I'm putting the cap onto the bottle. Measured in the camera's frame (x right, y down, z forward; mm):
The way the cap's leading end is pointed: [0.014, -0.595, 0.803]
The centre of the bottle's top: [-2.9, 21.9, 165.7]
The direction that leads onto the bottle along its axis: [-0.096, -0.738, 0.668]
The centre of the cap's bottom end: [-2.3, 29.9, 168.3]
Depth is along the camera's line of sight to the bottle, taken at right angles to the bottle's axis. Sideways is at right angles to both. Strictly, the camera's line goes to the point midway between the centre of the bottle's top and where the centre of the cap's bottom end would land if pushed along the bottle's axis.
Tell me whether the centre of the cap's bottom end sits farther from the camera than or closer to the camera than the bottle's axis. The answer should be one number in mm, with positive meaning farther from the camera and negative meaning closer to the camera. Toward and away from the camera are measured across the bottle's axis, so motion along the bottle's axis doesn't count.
7.3

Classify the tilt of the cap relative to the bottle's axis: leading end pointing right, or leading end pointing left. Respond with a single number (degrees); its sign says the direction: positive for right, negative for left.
6

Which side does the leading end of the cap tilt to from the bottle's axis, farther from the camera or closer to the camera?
Farther
